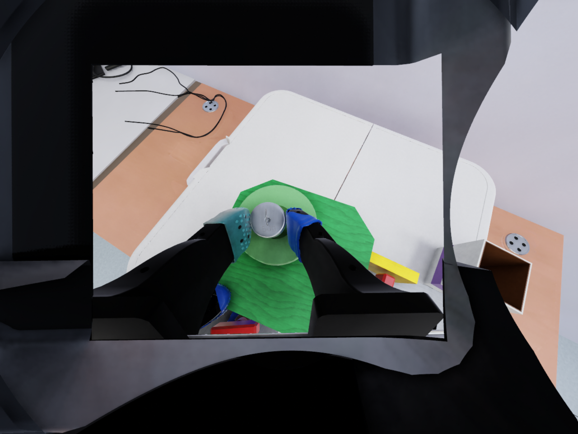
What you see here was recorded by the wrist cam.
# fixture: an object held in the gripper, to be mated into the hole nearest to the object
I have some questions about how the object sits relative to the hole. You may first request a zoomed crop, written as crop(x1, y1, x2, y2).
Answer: crop(230, 180, 330, 280)
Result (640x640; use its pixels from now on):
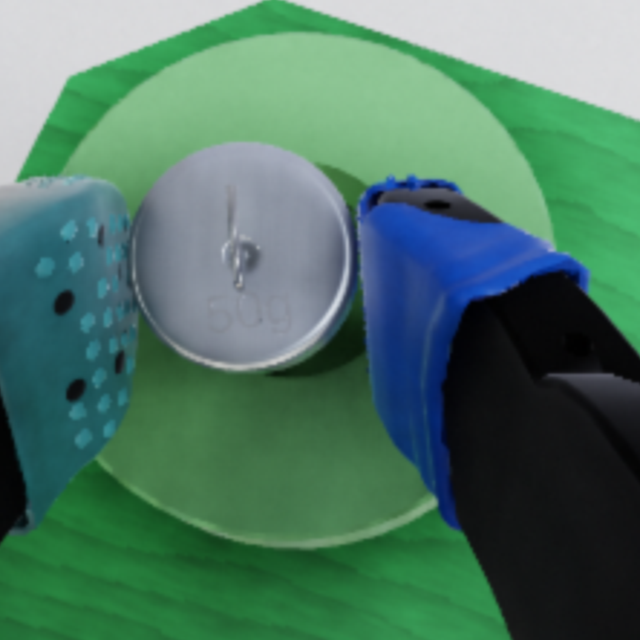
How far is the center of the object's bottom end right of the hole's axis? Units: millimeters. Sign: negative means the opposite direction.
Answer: -5
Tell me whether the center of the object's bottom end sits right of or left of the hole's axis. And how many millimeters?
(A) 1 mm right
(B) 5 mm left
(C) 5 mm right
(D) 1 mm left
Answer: B
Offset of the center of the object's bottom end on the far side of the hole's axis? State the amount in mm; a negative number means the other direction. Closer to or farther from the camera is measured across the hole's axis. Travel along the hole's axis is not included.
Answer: -2
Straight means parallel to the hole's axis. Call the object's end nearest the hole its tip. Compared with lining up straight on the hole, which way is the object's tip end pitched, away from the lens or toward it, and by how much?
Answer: Away from the lens, 11°
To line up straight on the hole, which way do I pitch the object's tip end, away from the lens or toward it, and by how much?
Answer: Toward the lens, 11°
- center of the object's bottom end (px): (255, 268)
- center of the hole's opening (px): (293, 265)
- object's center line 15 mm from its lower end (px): (241, 254)
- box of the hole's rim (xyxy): [180, 161, 405, 377]
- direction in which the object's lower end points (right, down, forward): [-0.01, 0.12, 0.99]
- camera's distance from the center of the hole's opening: 14.2 cm
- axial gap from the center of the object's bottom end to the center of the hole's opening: 10 mm
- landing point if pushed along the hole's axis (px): (264, 292)
